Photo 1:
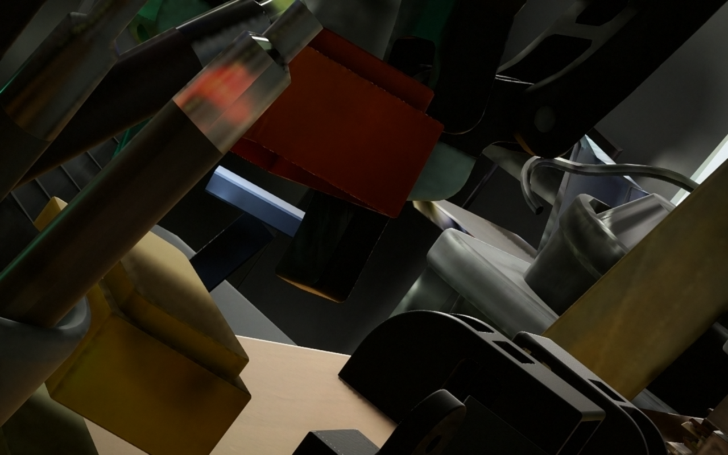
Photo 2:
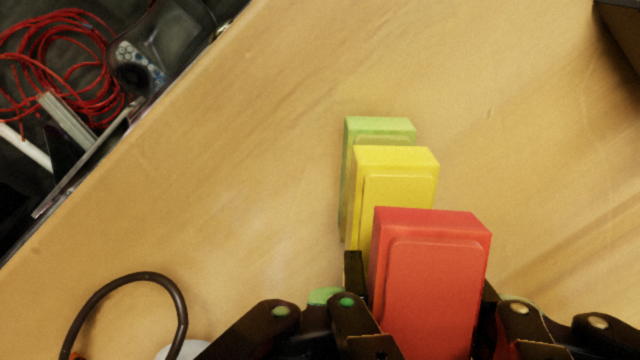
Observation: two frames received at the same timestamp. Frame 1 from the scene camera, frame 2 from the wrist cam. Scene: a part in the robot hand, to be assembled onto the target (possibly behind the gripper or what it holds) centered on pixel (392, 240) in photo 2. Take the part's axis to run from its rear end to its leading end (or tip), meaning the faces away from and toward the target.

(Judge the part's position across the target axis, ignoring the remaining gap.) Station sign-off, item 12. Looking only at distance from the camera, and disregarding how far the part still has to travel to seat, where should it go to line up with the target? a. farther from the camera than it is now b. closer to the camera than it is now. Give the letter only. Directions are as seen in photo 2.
b
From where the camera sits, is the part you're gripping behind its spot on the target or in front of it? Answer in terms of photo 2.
Behind
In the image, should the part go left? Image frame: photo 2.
Yes
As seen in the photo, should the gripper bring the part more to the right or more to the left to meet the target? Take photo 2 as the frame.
It should bring it more to the left.
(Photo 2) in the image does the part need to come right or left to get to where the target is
left
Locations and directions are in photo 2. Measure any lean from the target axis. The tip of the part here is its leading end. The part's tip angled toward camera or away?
away
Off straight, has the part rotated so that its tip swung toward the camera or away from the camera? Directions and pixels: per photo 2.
Away from the camera
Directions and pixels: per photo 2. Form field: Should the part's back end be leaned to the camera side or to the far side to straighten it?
The back end should be leaned 13° to the far side.
